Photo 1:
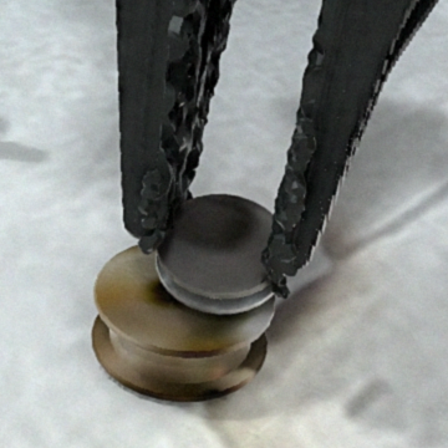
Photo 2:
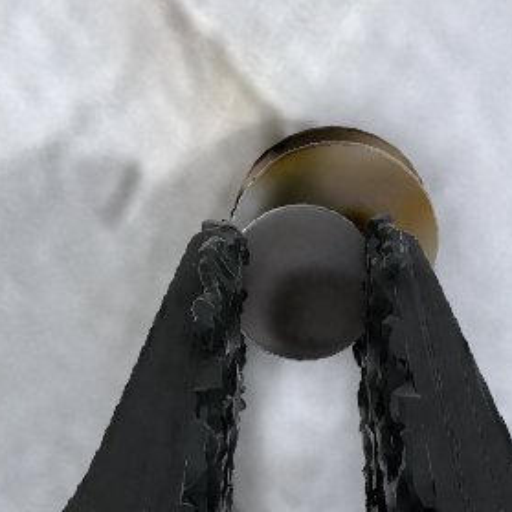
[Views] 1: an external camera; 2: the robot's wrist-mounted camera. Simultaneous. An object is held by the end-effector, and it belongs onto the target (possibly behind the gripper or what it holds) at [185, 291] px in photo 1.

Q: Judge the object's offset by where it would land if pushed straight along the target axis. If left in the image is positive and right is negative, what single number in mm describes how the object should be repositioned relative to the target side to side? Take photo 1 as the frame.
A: +4.1 mm
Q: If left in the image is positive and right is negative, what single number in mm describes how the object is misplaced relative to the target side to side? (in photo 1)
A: -4.1 mm
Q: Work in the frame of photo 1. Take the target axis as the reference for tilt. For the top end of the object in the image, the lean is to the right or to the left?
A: left
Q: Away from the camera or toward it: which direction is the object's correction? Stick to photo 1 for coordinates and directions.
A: Toward the camera.
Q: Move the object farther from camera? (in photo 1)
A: No
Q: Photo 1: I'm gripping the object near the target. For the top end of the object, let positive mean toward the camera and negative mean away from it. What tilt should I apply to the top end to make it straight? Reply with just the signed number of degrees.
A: -14
